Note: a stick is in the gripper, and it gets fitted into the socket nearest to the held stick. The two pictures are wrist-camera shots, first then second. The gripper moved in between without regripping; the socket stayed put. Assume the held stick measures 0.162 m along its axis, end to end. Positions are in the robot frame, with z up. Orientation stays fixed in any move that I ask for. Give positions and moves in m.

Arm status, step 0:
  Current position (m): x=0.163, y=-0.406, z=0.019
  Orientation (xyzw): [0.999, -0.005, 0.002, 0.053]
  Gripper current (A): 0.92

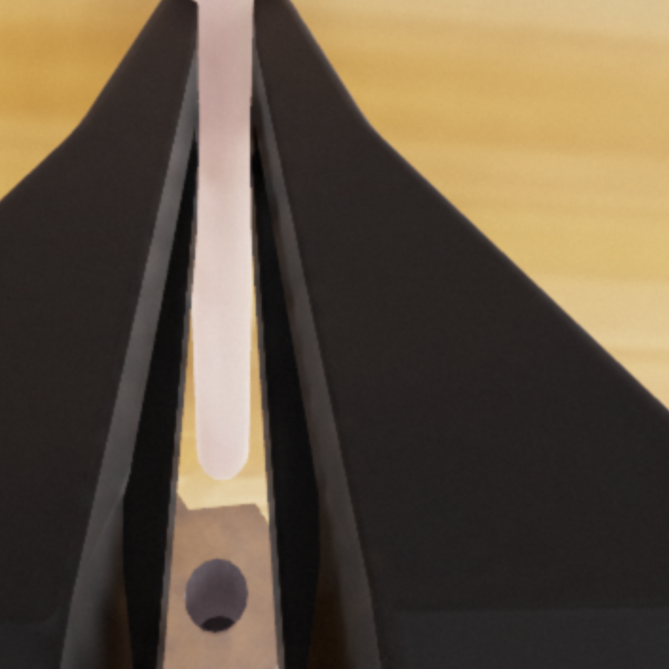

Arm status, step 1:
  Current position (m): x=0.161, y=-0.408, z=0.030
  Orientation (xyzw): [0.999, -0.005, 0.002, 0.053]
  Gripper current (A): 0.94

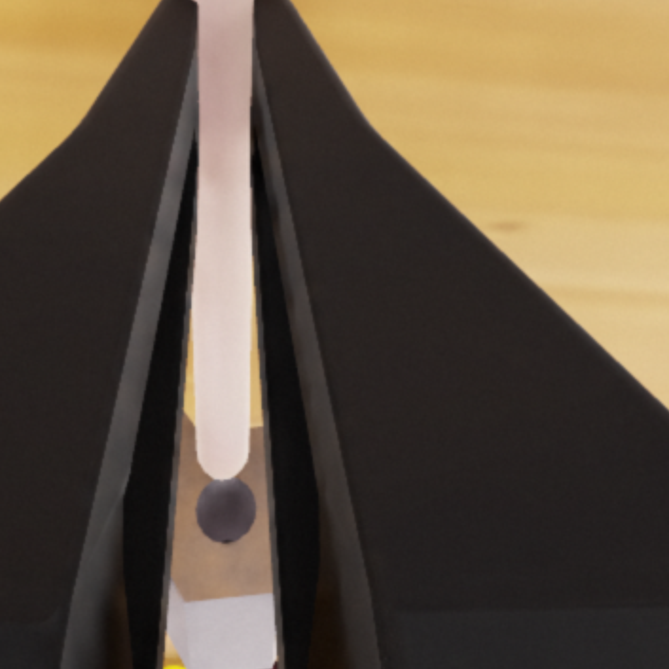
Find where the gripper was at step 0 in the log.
x=0.163, y=-0.406, z=0.019
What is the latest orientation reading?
[0.999, -0.005, 0.002, 0.053]
